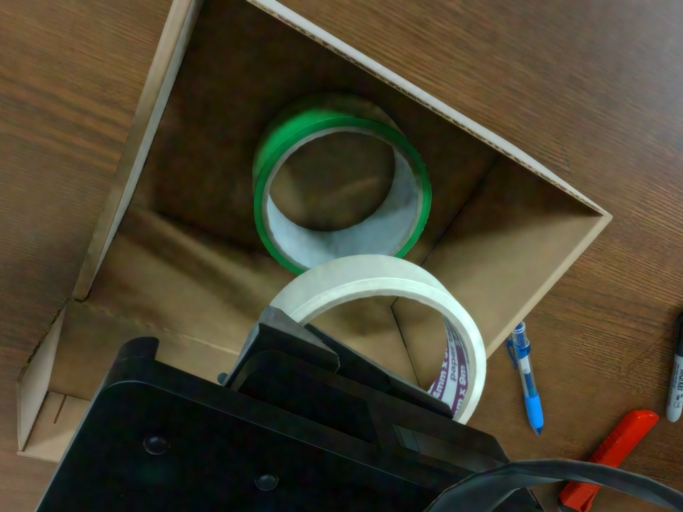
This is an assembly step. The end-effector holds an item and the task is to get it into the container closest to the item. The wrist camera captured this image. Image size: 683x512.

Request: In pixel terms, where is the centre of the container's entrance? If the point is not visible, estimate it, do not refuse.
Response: (349, 257)

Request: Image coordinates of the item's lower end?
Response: (358, 355)

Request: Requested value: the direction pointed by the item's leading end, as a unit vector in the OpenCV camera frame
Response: [-0.15, -0.42, 0.90]

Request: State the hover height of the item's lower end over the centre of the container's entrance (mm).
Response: 25.1 mm

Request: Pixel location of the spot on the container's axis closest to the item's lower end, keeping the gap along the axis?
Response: (359, 290)

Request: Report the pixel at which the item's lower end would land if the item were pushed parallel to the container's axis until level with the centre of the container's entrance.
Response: (349, 319)

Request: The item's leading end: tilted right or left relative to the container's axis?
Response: left

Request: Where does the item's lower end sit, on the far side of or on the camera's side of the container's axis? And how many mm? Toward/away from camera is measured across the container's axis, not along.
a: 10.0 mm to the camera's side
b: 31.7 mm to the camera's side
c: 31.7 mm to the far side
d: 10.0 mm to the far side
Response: c

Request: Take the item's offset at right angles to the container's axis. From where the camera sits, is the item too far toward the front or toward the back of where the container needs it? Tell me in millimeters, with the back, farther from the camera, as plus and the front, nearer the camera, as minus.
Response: +31.7 mm

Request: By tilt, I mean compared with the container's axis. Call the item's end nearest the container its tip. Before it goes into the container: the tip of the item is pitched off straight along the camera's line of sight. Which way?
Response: Away from the lens

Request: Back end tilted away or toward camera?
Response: toward
